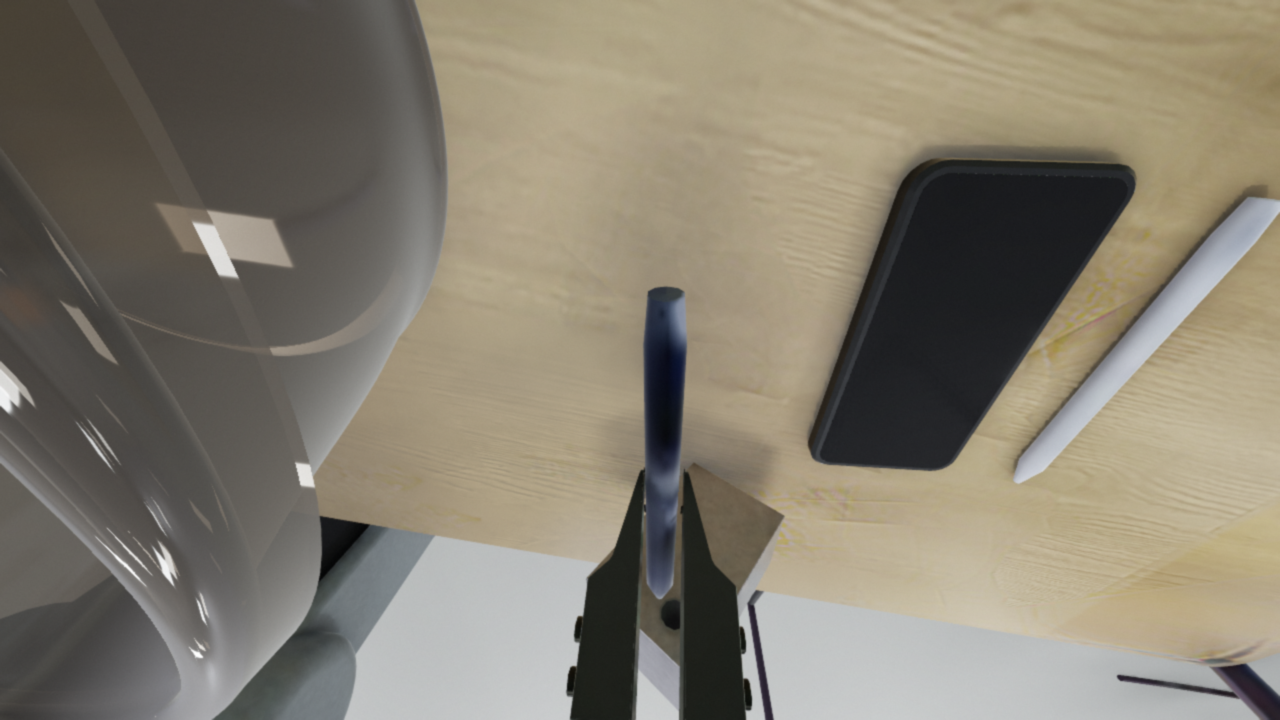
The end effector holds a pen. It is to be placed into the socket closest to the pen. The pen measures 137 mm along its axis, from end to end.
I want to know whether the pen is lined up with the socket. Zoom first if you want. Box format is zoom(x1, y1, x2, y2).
zoom(600, 530, 730, 660)
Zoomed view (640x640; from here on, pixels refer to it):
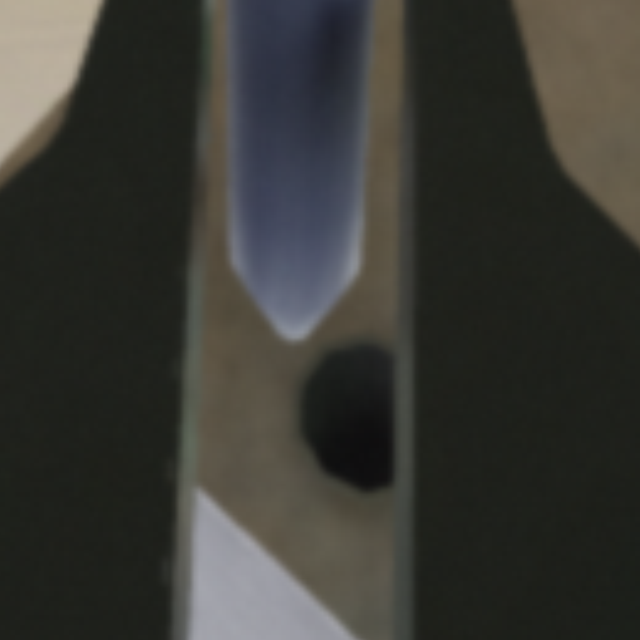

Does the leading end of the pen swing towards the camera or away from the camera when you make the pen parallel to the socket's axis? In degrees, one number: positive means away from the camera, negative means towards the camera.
1

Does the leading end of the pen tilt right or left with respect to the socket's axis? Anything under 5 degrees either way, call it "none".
none

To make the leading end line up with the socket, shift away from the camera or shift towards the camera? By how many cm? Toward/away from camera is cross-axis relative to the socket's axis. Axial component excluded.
0.24 cm away

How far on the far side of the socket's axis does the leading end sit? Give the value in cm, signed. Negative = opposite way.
-0.24

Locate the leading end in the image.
(293, 319)

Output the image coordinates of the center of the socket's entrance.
(366, 415)

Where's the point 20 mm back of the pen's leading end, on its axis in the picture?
(296, 195)

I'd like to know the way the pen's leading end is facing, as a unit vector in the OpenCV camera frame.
[0.02, 0.84, 0.55]

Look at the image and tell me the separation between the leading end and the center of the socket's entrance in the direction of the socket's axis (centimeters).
2.18

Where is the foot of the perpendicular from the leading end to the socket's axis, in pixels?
(374, 299)

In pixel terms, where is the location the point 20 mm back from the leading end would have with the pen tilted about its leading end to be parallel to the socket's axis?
(296, 198)

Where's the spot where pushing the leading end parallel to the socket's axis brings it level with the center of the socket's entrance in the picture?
(290, 435)
